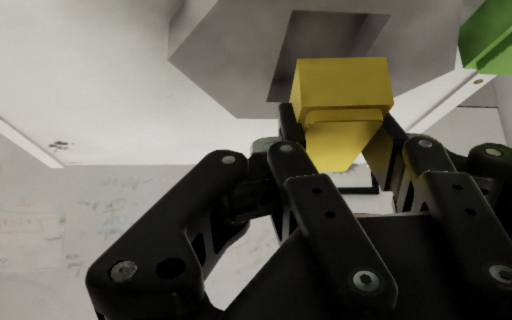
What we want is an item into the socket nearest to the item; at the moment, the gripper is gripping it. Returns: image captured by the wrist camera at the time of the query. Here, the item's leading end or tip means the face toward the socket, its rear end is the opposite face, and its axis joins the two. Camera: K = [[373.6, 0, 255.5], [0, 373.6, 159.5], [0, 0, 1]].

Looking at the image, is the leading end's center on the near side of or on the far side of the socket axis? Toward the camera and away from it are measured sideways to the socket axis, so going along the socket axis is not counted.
far side
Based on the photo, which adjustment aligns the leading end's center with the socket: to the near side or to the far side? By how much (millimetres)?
near side, 5.5 mm
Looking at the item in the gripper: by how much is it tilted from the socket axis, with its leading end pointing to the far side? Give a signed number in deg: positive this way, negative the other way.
1
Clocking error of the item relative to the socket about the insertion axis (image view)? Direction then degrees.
CCW 6 deg
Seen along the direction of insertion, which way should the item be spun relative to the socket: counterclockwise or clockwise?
It should be spun clockwise.
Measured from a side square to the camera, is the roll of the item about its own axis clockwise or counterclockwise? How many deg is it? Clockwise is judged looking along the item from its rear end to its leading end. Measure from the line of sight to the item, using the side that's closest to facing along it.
clockwise, 13°
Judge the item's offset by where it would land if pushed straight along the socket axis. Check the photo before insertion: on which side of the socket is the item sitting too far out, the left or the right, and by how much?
The right, 2.0 mm
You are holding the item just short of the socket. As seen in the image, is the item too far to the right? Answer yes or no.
Yes
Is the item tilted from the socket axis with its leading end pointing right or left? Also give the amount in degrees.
0°
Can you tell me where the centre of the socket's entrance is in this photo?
(317,66)
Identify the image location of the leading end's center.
(325,100)
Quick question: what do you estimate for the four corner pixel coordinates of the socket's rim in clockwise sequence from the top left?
(292,9), (392,14), (333,103), (265,102)
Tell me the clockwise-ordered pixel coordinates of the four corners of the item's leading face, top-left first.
(297,58), (386,56), (344,129), (283,131)
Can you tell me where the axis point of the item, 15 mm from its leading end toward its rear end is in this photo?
(328,132)
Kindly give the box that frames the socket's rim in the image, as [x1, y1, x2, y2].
[265, 9, 392, 103]
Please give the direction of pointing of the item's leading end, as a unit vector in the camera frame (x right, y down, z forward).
[-0.03, -0.94, 0.33]
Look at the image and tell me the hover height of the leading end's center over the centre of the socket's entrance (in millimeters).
14.3 mm
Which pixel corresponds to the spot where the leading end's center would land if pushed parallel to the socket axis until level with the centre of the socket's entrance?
(322,72)
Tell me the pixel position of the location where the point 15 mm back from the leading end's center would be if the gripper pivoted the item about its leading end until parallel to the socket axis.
(328,132)
